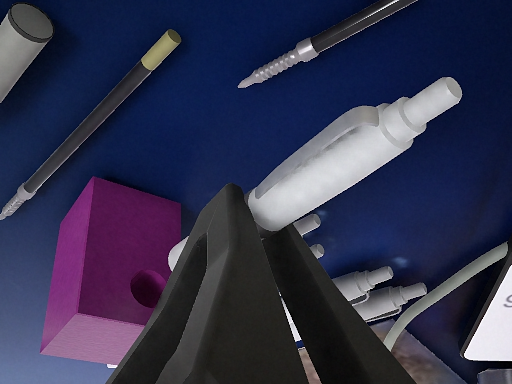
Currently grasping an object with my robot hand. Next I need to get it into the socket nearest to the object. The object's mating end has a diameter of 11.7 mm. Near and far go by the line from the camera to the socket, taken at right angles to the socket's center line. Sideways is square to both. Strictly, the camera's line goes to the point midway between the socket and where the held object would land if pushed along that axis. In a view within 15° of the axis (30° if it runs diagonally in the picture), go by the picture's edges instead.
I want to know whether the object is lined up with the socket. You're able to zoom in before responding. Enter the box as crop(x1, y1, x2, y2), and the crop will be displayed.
crop(100, 220, 220, 340)
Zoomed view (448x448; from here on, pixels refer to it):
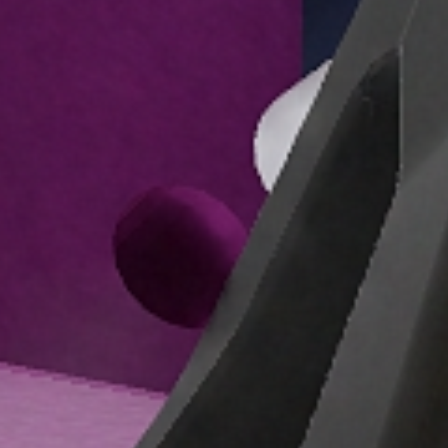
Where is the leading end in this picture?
[320, 157]
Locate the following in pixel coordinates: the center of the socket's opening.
[186, 255]
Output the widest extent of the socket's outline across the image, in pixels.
156 px
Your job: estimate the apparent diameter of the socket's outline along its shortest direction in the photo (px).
129 px
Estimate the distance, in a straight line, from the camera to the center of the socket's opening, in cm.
18.3 cm
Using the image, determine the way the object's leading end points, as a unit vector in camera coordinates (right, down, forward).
[-0.56, 0.40, 0.73]
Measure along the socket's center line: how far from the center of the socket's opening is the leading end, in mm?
19.6 mm
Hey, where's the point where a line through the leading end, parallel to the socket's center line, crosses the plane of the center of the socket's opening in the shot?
[209, 262]
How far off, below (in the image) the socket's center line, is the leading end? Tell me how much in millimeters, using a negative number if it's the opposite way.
1.8
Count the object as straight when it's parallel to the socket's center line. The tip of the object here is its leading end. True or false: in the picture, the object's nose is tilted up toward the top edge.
True
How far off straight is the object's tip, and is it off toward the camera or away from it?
7°, away from the camera
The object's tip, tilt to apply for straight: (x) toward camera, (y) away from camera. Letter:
x
